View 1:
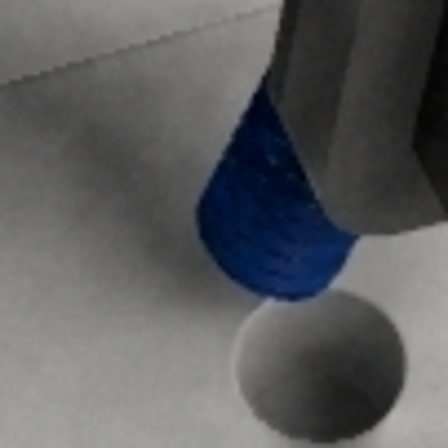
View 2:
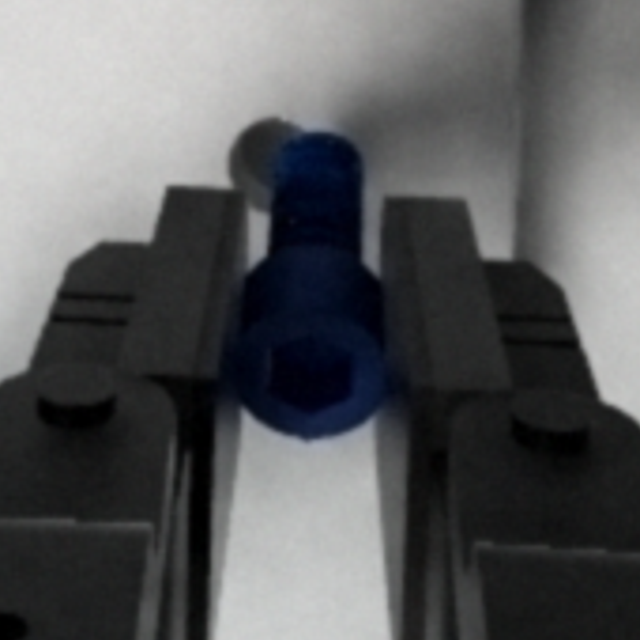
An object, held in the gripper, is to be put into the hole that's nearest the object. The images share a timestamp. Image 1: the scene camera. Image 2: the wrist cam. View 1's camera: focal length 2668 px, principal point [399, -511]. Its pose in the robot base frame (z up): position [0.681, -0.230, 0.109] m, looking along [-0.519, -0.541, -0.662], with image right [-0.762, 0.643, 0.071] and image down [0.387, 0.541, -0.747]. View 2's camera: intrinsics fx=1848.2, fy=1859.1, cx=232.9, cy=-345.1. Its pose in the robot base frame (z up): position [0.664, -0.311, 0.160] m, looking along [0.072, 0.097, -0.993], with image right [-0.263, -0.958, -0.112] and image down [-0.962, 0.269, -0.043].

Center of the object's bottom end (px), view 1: [266, 242]
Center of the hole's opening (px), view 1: [319, 361]
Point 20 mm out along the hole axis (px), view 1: [341, 139]
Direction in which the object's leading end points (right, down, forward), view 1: [-0.38, 0.80, 0.46]
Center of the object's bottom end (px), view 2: [318, 165]
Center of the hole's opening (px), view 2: [275, 166]
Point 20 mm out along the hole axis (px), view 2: [254, 220]
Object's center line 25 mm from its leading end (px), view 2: [310, 348]
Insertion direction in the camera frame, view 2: [0.11, 0.04, 0.99]
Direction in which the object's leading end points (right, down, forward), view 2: [0.07, -0.32, 0.94]
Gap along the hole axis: 5.5 mm
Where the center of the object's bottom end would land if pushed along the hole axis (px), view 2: [322, 152]
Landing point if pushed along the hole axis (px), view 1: [262, 299]

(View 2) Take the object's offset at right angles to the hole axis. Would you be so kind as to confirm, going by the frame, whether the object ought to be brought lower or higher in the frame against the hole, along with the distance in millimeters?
Lower, 1.4 mm

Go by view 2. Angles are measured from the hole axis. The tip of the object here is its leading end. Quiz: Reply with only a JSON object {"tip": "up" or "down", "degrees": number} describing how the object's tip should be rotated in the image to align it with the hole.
{"tip": "down", "degrees": 21}

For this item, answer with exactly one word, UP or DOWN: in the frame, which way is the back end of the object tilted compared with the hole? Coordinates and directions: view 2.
DOWN

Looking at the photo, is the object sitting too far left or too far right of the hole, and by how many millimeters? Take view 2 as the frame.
Too far right, 4.5 mm

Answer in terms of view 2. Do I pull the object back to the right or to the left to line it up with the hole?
left
